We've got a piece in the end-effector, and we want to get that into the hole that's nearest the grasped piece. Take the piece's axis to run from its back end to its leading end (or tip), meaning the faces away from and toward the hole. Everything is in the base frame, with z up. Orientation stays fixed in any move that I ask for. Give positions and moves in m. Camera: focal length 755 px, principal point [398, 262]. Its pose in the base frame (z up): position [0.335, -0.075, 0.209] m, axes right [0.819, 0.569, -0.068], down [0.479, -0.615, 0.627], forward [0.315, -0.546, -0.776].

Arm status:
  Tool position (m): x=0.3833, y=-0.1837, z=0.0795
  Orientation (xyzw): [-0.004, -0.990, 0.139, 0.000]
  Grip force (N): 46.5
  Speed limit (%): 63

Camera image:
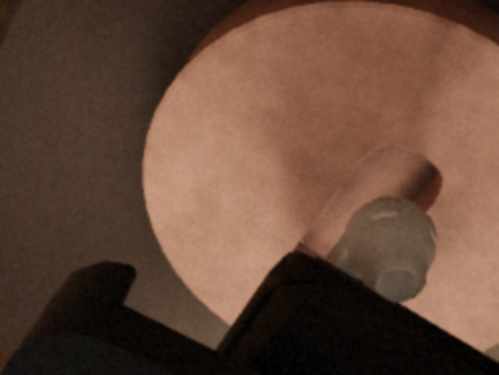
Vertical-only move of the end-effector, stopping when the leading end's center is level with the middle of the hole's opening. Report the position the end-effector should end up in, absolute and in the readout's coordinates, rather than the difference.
x=0.3833, y=-0.1837, z=0.0603

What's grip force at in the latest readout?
46.5 N
